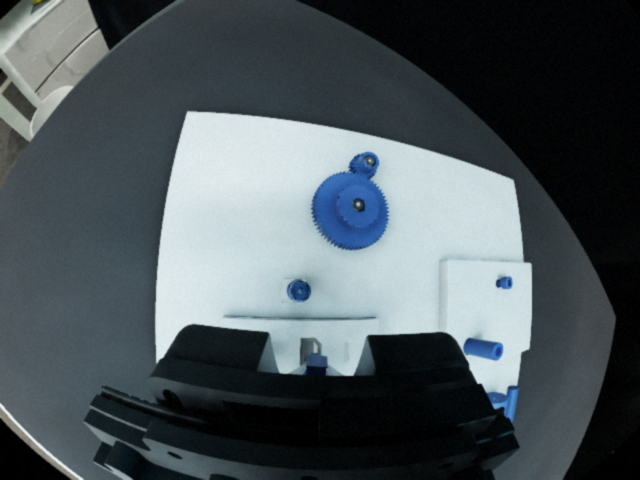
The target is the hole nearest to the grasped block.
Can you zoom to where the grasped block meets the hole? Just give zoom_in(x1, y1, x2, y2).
zoom_in(250, 300, 350, 400)
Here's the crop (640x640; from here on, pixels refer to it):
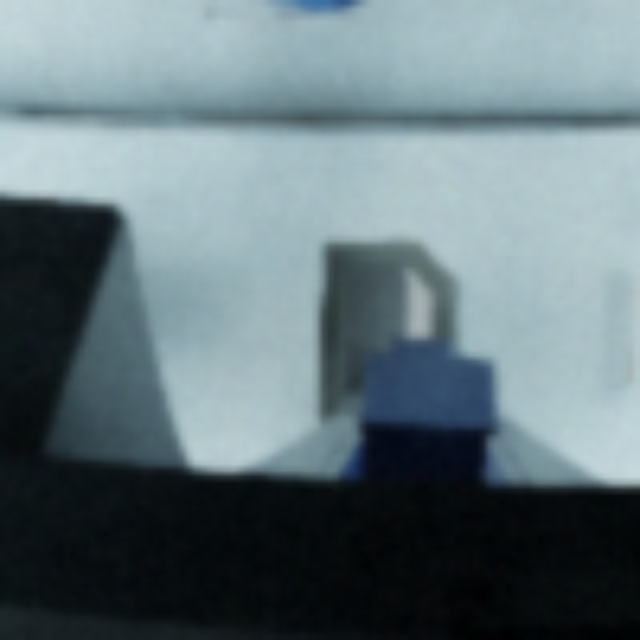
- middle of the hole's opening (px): (388, 344)
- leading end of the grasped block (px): (426, 410)
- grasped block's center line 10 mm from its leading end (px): (424, 450)
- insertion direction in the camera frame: [-0.26, 0.16, 0.95]
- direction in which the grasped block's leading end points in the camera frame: [0.00, 0.05, 1.00]
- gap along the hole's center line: 14.6 mm
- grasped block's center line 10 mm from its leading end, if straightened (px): (452, 438)
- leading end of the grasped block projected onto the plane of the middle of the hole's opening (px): (393, 374)
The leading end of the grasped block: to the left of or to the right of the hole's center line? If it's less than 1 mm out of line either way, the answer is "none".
none
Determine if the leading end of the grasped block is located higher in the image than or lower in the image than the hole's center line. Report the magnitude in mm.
3.6 mm lower
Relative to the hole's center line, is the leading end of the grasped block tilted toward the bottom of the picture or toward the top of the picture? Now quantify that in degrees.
6.8 degrees up
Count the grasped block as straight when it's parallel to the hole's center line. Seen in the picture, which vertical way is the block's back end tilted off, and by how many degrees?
Down, 6.8°
